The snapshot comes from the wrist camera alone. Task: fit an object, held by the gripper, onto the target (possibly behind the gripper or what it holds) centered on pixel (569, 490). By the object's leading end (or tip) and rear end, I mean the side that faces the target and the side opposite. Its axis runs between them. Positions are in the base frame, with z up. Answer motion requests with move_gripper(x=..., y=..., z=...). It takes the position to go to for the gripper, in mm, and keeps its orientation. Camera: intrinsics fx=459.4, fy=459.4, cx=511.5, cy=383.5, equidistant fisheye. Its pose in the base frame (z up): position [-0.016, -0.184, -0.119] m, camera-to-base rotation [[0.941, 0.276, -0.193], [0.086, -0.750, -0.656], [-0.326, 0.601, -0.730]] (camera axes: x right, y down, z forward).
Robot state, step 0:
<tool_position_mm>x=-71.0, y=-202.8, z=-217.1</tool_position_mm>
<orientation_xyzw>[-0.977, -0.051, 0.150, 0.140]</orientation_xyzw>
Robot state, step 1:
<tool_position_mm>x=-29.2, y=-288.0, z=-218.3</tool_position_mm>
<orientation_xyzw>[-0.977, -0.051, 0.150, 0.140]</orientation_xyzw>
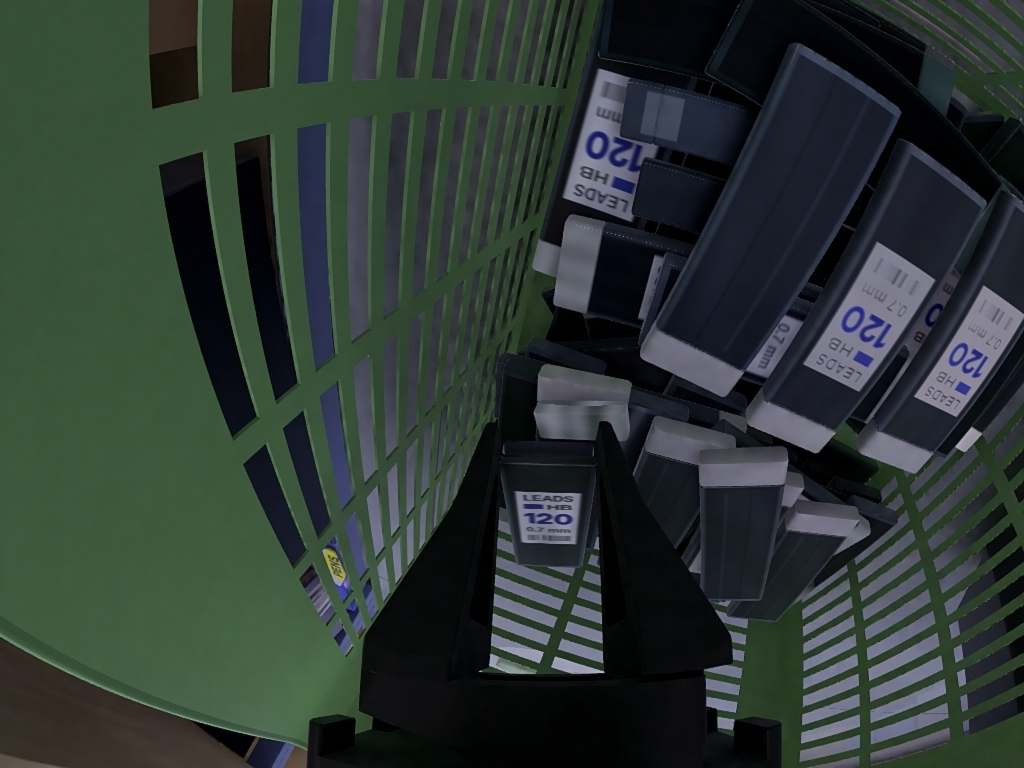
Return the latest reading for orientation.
[-0.977, -0.051, 0.150, 0.140]
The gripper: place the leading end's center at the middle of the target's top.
move_gripper(x=-23.8, y=-289.2, z=-230.3)
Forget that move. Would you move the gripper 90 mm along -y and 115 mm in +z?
move_gripper(x=-29.2, y=-378.0, z=-103.3)
